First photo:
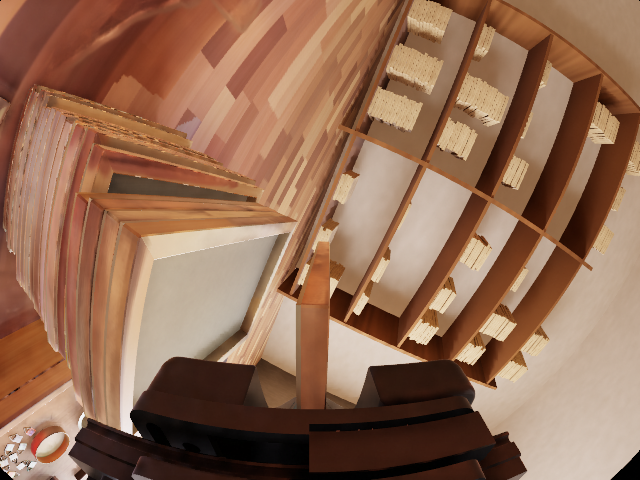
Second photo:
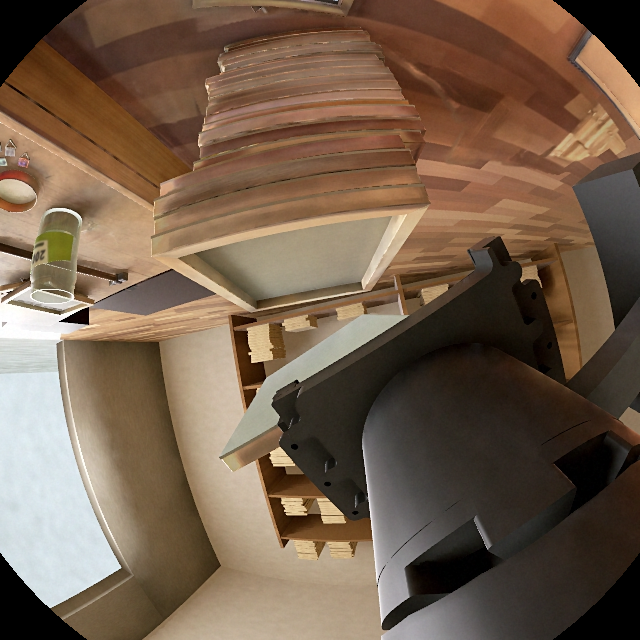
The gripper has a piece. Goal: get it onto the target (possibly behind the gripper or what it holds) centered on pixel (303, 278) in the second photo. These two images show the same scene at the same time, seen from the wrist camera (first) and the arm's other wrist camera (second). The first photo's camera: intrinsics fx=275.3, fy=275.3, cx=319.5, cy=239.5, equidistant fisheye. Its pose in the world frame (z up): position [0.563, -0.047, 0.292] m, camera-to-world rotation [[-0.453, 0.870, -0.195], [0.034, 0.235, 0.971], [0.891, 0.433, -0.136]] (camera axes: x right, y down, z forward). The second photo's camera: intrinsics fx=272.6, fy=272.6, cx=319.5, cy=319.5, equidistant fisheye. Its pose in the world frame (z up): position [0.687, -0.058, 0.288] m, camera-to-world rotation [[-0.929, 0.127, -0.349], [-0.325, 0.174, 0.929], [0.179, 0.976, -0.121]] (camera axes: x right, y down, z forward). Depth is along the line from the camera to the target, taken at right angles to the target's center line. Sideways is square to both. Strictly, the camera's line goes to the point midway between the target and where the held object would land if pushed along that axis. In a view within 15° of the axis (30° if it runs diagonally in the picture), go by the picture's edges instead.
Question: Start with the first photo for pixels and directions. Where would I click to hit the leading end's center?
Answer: [310, 348]
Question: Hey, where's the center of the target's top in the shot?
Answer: [222, 316]
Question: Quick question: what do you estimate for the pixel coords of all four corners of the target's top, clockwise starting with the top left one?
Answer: [136, 235], [298, 220], [249, 337], [122, 453]
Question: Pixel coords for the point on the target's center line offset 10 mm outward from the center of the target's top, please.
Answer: [232, 322]
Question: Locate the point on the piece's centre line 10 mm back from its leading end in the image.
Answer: [322, 348]
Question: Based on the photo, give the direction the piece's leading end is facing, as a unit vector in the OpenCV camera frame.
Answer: [-1.00, -0.03, 0.03]
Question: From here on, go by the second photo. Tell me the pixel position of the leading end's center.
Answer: [317, 360]
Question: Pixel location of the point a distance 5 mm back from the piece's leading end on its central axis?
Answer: [320, 364]
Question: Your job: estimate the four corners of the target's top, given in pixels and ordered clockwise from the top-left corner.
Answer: [149, 256], [433, 201], [371, 290], [250, 312]
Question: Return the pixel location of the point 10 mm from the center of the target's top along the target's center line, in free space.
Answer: [305, 289]
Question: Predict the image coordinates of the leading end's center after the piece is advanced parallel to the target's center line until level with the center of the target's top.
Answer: [304, 285]
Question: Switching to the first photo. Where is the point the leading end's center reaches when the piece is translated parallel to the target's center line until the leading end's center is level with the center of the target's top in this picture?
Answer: [237, 307]
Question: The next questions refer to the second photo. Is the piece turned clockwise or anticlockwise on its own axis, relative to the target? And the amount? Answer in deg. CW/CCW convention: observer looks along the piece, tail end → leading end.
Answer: clockwise, 1 degree
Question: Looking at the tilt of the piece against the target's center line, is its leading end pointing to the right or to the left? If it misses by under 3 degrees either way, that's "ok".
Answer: left
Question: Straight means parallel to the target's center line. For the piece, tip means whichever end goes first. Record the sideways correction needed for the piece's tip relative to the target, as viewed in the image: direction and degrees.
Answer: Right, 23°
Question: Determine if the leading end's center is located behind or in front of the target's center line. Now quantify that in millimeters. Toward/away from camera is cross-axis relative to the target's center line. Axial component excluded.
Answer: behind, 26.8 mm
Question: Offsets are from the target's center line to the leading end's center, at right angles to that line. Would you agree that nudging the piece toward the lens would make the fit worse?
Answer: No
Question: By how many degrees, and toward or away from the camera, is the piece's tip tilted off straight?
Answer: 9 degrees, toward the camera.
